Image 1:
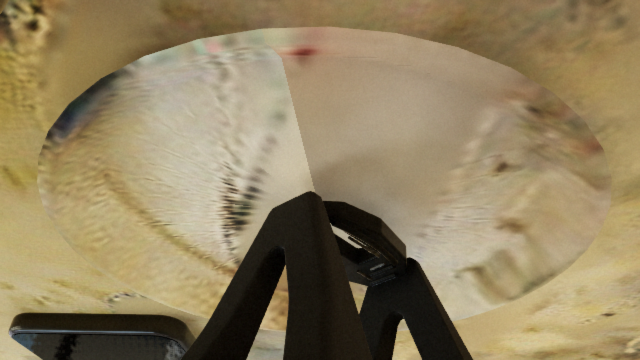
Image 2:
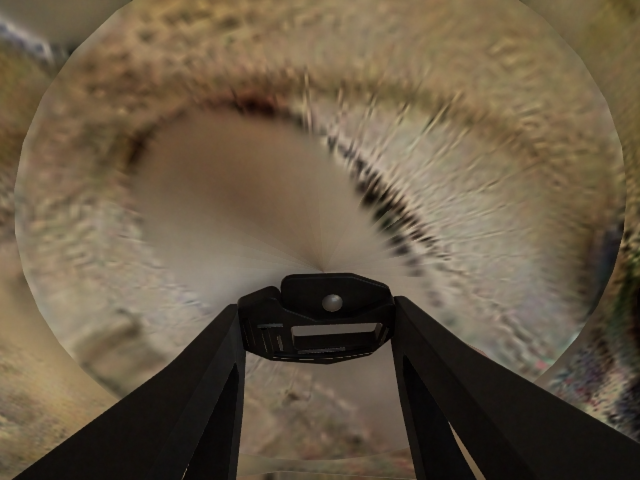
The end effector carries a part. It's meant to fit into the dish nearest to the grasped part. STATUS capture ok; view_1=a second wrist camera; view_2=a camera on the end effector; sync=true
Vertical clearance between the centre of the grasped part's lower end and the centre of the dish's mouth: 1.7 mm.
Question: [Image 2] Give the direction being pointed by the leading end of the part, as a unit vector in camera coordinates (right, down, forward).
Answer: [-0.05, -0.54, 0.84]

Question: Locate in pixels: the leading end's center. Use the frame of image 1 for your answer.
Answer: (344, 237)

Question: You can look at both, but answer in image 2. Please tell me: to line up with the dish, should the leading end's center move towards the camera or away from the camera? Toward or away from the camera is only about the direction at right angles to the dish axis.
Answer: Towards

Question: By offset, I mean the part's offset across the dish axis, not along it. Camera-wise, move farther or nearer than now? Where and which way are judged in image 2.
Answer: Nearer

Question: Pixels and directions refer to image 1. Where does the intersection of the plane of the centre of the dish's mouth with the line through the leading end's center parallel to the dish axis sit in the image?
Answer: (344, 231)

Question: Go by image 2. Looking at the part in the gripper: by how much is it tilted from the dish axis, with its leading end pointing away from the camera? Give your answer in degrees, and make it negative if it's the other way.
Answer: 0

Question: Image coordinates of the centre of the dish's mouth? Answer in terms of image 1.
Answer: (323, 237)

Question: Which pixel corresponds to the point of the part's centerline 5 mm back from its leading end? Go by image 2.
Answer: (318, 327)

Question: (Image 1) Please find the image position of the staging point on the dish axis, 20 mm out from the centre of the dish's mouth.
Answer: (319, 306)

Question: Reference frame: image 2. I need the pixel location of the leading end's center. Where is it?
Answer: (317, 314)

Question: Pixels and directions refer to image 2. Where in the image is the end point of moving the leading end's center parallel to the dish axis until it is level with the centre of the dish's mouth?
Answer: (317, 309)

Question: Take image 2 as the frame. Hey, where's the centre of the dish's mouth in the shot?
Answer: (321, 289)

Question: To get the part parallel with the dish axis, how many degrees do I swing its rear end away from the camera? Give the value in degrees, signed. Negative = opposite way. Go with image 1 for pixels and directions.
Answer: 0

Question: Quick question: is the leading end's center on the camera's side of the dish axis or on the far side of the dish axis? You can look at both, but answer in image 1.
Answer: Camera's side

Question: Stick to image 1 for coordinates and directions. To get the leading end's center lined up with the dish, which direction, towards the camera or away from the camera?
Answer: Away
